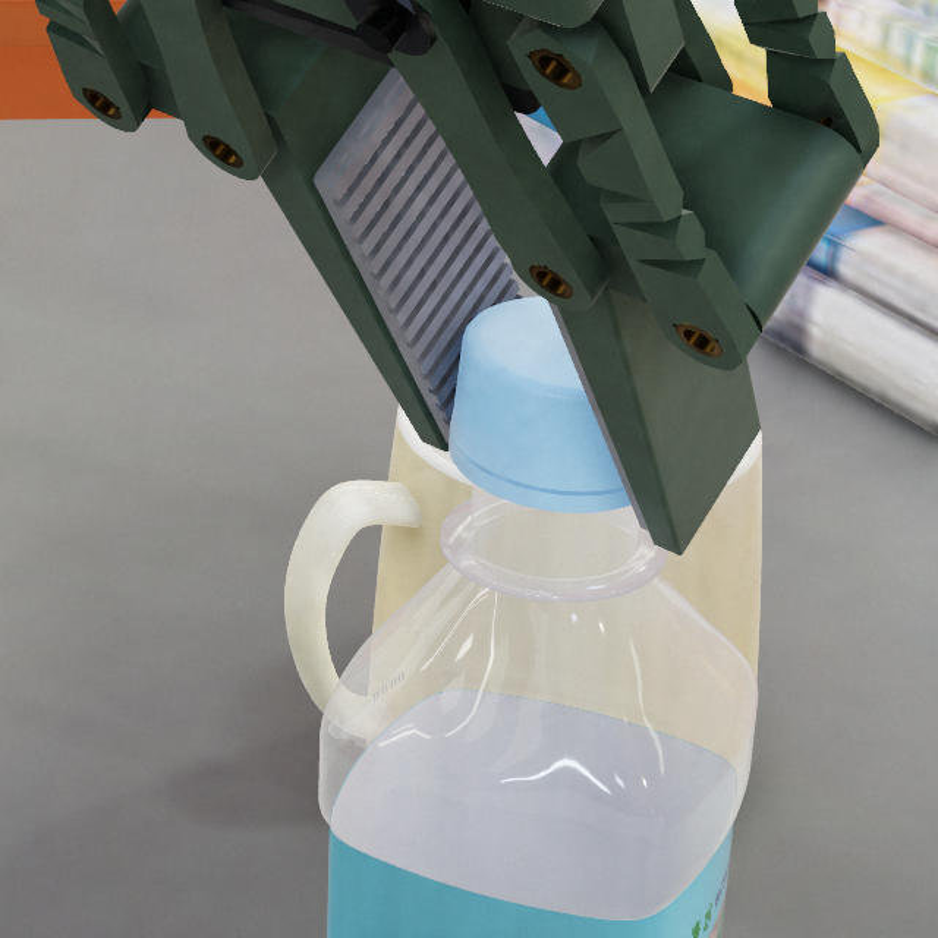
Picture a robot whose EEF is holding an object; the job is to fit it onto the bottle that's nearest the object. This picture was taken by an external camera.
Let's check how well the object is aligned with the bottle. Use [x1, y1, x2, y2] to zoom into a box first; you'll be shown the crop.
[300, 270, 720, 690]
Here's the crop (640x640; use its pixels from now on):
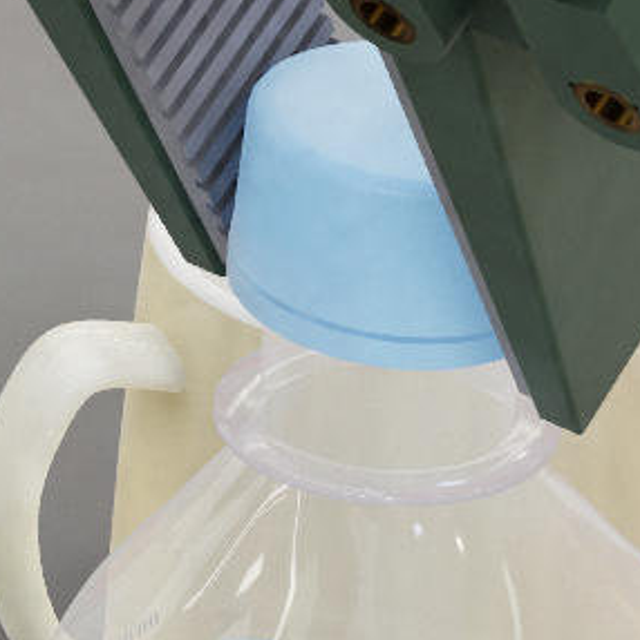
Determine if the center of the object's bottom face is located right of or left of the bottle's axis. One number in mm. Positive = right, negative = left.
0
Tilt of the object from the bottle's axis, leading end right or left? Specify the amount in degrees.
left, 3.6 degrees
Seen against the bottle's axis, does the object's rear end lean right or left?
right
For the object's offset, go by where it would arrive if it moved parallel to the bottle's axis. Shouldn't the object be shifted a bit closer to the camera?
No
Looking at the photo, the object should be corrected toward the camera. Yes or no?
No
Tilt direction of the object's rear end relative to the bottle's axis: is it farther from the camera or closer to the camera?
closer
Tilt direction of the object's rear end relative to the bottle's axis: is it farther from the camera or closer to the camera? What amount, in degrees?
closer, 2.1 degrees
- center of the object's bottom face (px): (391, 286)
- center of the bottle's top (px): (388, 406)
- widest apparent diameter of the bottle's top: 343 px
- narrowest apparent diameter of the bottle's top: 165 px
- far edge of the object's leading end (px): (397, 208)
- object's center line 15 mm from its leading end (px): (411, 146)
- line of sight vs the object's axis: 60.8 degrees
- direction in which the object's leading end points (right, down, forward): [-0.10, 0.86, 0.49]
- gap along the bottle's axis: 14 mm
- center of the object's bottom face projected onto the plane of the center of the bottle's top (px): (383, 415)
